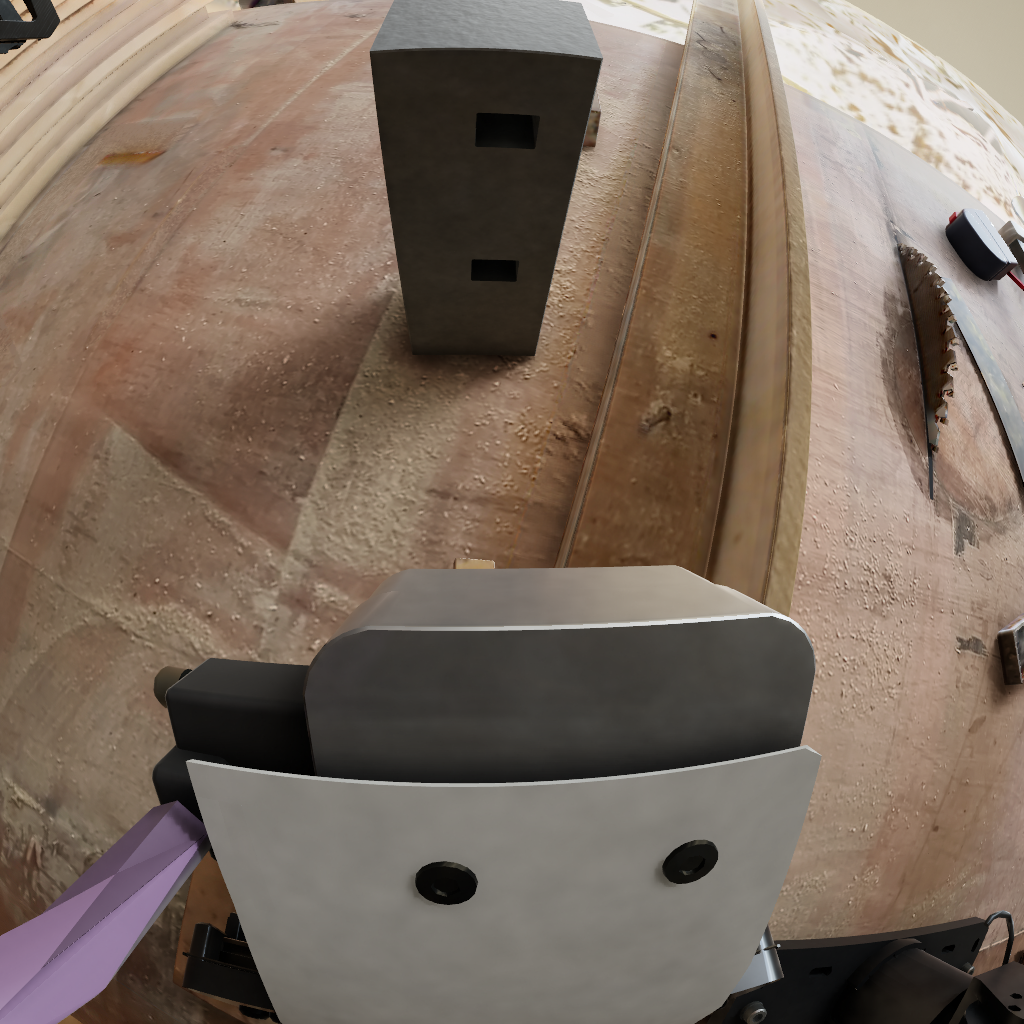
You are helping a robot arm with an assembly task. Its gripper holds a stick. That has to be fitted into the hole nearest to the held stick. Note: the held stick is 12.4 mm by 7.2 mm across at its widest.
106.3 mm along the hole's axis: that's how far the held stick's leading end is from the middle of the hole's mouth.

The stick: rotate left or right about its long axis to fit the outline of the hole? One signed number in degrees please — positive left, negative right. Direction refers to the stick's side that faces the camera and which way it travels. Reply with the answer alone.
+6

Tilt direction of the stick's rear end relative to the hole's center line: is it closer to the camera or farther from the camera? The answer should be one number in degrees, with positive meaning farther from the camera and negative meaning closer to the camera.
-1

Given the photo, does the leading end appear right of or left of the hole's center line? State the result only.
left

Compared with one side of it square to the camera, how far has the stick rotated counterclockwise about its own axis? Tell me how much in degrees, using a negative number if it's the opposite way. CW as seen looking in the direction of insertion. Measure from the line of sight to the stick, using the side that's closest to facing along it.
-6

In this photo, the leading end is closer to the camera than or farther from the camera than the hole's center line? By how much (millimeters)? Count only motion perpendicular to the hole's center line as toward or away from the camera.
farther, 11 mm

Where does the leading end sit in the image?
(473, 560)

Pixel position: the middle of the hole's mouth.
(494, 270)

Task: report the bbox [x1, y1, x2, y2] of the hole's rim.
[470, 259, 519, 281]

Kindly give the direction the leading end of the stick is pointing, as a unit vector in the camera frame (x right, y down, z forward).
[-0.02, -0.96, 0.28]

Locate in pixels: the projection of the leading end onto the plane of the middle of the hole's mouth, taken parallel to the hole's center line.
(475, 288)
